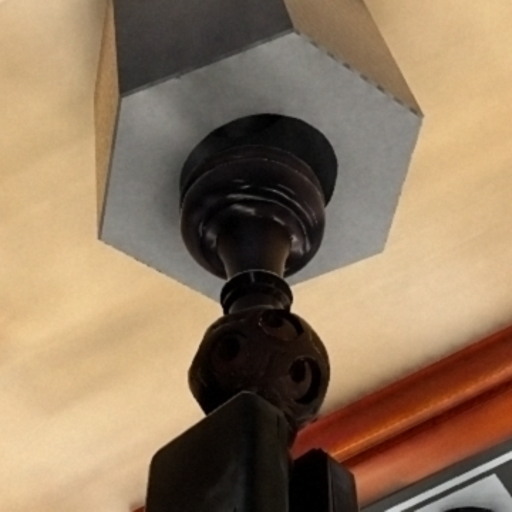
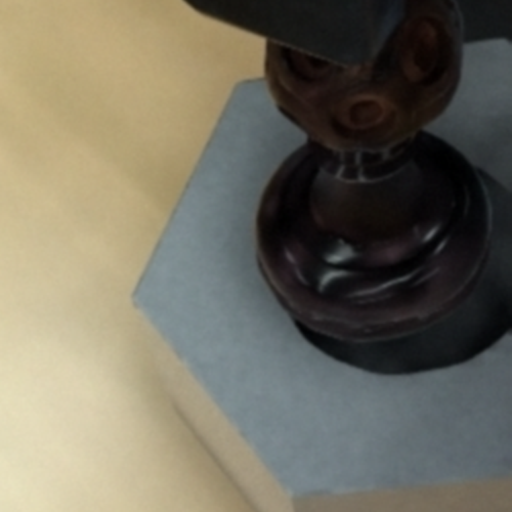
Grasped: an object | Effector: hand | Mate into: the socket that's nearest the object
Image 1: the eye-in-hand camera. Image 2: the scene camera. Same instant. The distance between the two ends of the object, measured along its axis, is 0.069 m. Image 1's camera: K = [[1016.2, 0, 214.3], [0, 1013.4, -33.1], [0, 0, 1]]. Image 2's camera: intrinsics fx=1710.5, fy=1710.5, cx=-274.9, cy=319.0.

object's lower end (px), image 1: (251, 199)
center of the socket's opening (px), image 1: (259, 180)
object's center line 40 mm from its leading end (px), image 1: (257, 359)
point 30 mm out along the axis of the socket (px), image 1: (287, 291)
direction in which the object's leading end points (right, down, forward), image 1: [0.01, -0.44, 0.90]
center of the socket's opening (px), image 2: (401, 259)
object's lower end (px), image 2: (371, 248)
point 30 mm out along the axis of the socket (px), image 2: (401, 160)
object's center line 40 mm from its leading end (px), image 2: (355, 67)
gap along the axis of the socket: 2 mm
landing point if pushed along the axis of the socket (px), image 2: (372, 254)
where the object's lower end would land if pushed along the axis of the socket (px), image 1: (250, 193)

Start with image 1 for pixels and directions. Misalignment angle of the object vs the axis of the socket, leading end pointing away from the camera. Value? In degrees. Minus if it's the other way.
2

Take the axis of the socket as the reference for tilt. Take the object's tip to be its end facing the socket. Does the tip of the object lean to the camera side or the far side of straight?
It leans to the far side, by 2°.

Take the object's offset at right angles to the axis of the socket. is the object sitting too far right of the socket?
no

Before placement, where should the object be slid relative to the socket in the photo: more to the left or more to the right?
It should be slid more to the right.

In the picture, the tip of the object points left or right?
right

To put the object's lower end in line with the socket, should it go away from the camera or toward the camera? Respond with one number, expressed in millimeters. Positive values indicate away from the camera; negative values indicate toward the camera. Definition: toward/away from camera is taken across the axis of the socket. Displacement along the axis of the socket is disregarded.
-3
